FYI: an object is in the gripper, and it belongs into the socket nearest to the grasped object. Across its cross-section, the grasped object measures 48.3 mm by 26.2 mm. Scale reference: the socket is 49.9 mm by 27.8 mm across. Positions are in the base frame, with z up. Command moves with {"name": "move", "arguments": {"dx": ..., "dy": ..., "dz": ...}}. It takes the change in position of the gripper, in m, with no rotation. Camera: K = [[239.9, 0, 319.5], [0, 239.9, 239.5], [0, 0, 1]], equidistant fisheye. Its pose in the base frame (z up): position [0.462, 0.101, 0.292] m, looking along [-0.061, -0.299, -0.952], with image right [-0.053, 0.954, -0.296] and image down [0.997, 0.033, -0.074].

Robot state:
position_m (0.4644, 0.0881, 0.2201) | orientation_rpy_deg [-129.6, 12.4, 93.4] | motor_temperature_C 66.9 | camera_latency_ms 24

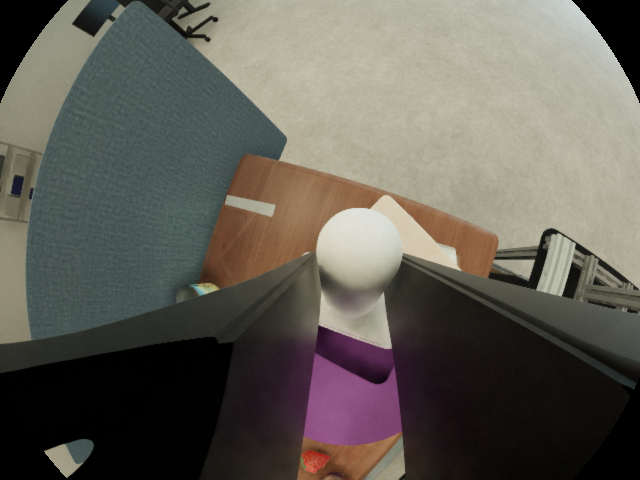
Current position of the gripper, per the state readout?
(0.4644, 0.0881, 0.2201)

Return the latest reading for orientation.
[-129.6, 12.4, 93.4]

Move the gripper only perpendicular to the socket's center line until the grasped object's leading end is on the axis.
{"name": "move", "arguments": {"dx": 0.0084, "dy": -0.0008, "dz": 0.0054}}
